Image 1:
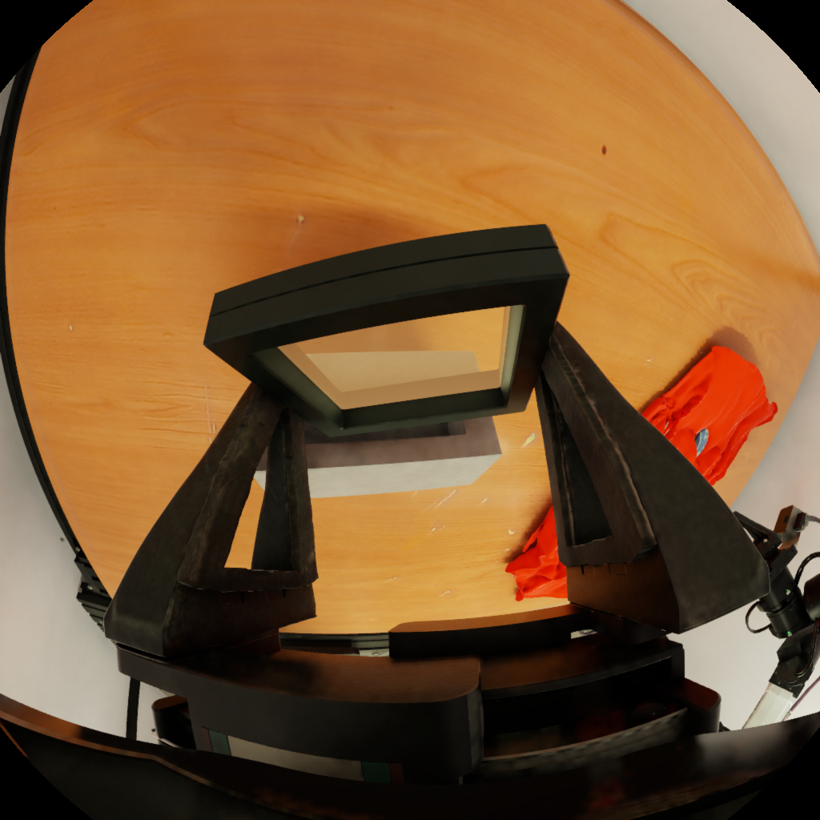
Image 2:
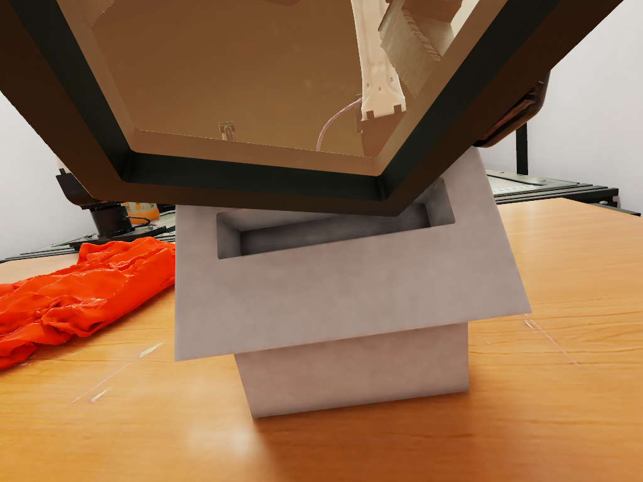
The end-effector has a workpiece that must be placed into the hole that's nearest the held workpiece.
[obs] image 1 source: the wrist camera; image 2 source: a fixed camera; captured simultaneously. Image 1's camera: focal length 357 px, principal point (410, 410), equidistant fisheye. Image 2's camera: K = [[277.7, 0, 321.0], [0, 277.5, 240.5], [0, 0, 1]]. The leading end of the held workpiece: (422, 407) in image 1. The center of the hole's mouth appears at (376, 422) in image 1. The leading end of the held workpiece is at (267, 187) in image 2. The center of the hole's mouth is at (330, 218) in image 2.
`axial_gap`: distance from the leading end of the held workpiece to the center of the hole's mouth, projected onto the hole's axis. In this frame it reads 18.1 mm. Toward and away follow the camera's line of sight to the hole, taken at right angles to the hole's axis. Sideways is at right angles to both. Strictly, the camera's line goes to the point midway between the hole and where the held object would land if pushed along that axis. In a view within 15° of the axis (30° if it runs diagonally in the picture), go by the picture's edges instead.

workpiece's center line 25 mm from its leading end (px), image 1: (410, 377)
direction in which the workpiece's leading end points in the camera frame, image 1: [0.18, 0.33, 0.93]
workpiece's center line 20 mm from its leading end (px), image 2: (276, 124)
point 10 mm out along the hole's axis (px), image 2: (329, 205)
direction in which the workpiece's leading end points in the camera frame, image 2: [-0.26, 0.40, 0.88]
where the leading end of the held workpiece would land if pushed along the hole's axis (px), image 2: (282, 213)
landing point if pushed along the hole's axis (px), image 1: (413, 429)
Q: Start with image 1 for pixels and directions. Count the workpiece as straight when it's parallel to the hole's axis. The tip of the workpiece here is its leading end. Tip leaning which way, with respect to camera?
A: Away from the camera.
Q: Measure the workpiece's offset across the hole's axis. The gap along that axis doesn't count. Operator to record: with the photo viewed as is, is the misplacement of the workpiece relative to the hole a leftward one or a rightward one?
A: Rightward
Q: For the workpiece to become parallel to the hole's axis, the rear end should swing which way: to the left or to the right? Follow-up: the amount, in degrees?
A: right, 17 degrees
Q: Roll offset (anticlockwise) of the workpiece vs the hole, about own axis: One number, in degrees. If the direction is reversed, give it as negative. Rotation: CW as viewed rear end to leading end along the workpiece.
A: -4
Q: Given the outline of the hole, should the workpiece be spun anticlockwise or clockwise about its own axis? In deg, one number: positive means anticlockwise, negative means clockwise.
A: 4
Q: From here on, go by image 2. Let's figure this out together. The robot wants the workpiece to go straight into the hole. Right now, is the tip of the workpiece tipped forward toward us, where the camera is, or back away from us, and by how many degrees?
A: Forward toward us, 2 degrees.
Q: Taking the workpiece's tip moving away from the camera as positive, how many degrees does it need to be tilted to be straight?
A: 2°
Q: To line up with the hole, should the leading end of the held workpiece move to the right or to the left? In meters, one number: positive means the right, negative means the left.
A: 0.0132
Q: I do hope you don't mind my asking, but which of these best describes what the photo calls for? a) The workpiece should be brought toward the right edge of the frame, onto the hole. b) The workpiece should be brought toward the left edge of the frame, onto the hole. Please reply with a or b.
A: a
